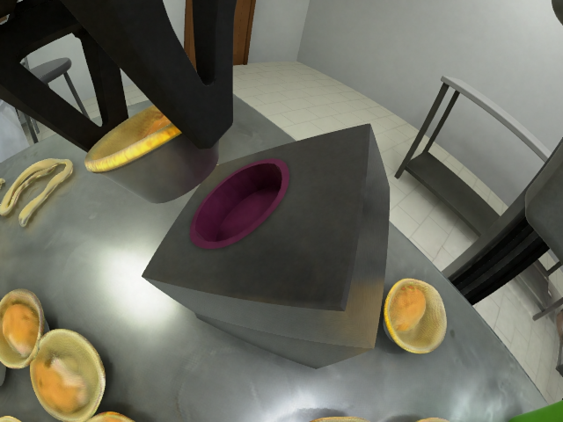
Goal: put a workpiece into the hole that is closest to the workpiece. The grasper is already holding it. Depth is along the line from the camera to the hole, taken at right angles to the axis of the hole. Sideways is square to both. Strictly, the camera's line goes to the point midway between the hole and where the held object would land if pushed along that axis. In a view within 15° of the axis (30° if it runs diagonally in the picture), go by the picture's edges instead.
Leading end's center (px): (181, 175)
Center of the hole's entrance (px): (236, 198)
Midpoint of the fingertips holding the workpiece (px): (159, 148)
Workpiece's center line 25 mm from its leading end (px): (149, 116)
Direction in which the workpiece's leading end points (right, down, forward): [0.25, 0.71, 0.66]
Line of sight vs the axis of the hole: 62.6 deg
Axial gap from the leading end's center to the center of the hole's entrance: 24.0 mm
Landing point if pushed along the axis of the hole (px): (220, 218)
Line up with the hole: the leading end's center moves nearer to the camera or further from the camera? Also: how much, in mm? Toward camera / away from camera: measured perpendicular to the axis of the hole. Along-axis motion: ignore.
Further, 3.7 mm
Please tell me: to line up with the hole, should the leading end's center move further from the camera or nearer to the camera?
Further
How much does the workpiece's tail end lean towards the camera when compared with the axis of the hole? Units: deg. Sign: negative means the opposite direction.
+8.4
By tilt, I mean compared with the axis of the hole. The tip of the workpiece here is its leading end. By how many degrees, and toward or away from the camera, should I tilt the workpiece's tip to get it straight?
8.4 degrees, toward the camera.
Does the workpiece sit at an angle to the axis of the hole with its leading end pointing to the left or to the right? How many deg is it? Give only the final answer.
Left, 10.2 deg
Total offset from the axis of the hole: 11.2 mm
